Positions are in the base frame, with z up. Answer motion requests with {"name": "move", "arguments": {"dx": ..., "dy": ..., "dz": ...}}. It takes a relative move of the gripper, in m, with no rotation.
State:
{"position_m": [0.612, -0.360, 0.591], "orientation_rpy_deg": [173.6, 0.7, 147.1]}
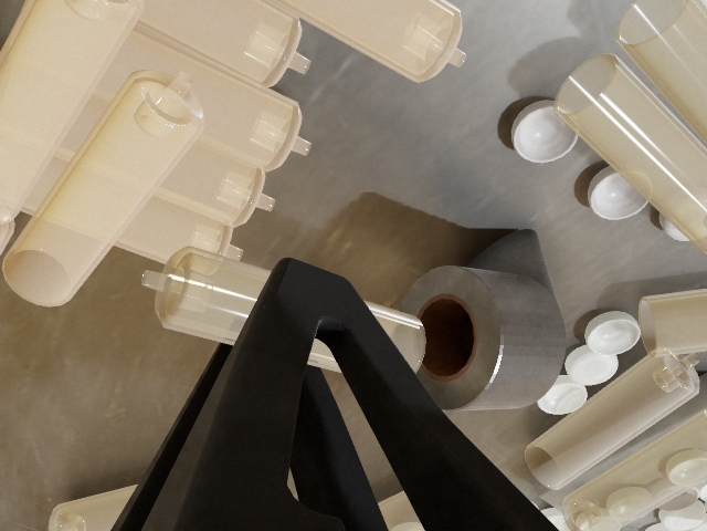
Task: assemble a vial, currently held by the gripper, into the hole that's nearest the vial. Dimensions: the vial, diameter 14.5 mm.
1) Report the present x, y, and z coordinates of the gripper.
[0.612, -0.360, 0.591]
